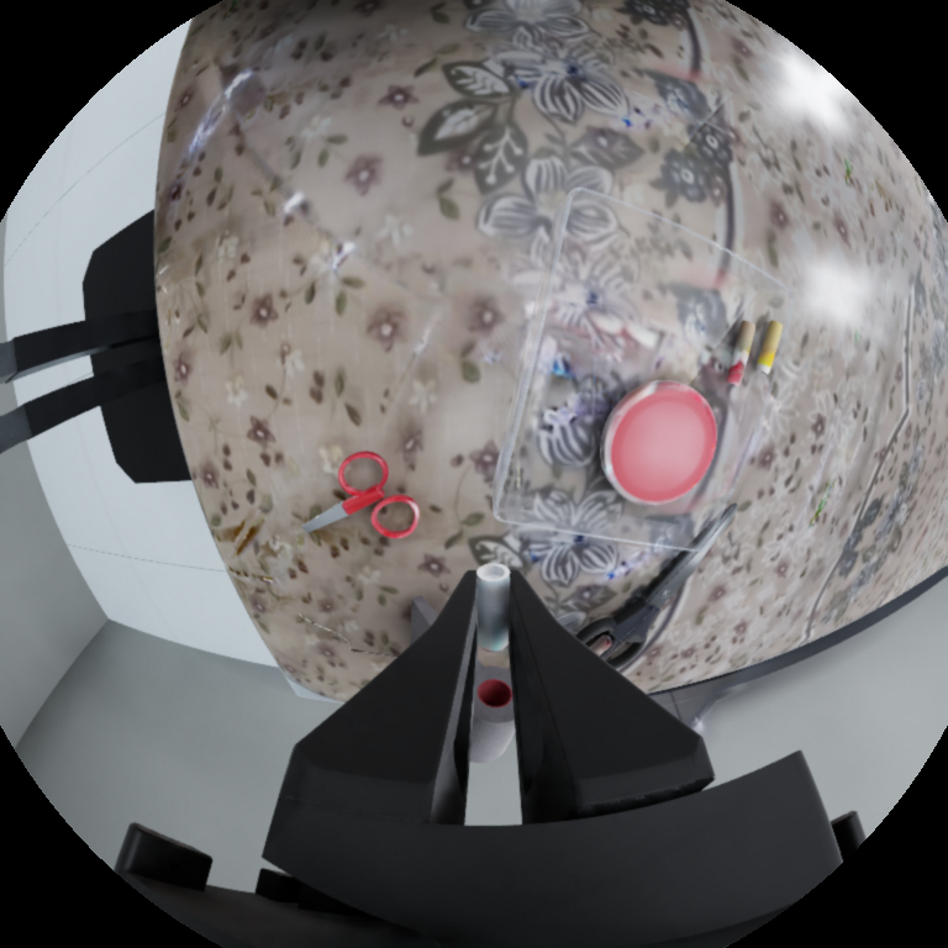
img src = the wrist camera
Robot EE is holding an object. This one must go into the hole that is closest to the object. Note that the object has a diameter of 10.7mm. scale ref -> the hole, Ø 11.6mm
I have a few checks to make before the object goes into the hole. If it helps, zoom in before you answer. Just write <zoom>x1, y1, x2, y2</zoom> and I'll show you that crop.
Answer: <zoom>360, 500, 590, 730</zoom>
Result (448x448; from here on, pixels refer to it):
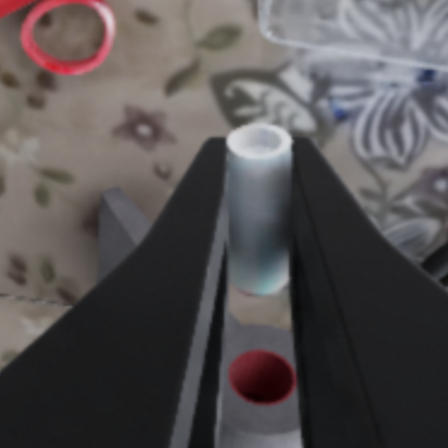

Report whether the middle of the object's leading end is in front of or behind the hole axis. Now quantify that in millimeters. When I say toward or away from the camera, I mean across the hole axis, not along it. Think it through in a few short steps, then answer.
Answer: Leading end at (258,277), hole at (262,377)
Gap along the axis ≈ 23.7 mm
Pushed straight in, it lands at (237,353)
Its miss has a component of 16.2 px away from the viewer
Scale that way ≈ 4.28 px/mm
Offset = 16.2 / 4.28 = 3.8 mm
=> 3.8 mm behind

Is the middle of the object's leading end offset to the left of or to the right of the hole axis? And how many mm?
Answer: 5.9 mm left

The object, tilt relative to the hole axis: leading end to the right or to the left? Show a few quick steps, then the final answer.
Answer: Leading end at (258,277)
20 mm back along its center line: (258,185)
If it were straight, that would be at (280,193)
The difference has a component of 23.3 px to the left
At about 6.69 px/mm, that's 23.3 / 6.69 = 3.5 mm
Its tail end leans asin(3.5 / 20) = 10° that way, so its leading end points to the right
=> right

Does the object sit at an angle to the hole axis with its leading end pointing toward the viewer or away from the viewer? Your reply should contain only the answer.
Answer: toward

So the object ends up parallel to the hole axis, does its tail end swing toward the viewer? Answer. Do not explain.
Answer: yes

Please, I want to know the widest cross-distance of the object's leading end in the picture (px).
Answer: 65

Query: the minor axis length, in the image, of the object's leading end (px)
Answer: 45

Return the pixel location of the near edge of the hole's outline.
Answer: (255,402)

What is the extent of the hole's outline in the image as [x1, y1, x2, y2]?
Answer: [231, 352, 293, 403]

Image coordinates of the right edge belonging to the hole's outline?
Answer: (293,385)

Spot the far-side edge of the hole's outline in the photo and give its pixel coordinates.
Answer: (269,353)

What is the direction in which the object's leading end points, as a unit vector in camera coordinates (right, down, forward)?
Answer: [0.02, 0.94, 0.33]
